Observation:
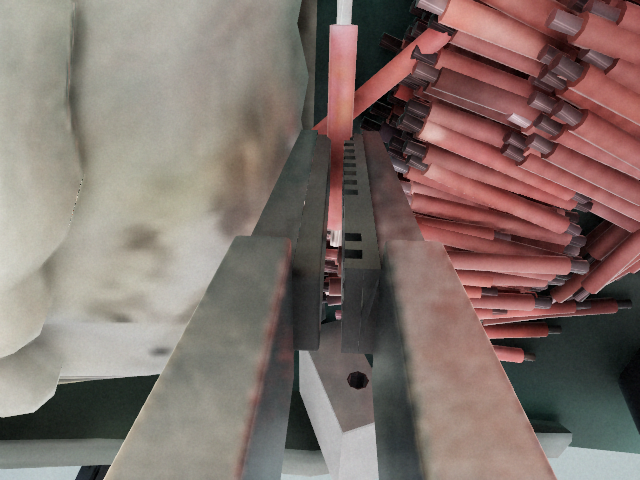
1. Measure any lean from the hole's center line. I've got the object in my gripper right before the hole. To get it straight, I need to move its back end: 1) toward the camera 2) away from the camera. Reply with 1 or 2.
1
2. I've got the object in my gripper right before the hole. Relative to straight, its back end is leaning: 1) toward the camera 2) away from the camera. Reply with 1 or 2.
2
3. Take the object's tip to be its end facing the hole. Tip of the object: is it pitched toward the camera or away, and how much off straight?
Toward, 7°
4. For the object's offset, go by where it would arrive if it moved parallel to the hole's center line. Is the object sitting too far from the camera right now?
No
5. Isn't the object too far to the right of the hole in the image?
No
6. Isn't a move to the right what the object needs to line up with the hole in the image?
Yes
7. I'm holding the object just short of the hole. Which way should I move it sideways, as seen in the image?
Right.
